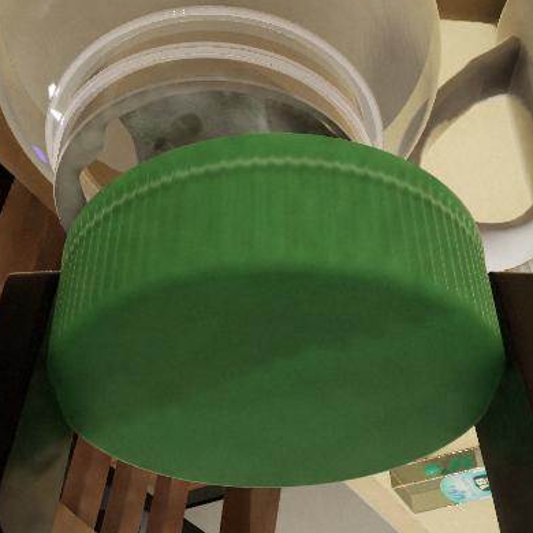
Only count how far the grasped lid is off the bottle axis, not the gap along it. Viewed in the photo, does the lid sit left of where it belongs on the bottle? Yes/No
No
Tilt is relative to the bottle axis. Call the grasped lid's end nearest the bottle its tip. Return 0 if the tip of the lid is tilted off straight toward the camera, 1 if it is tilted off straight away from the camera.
0
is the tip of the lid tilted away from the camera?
no
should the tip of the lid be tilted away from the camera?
yes
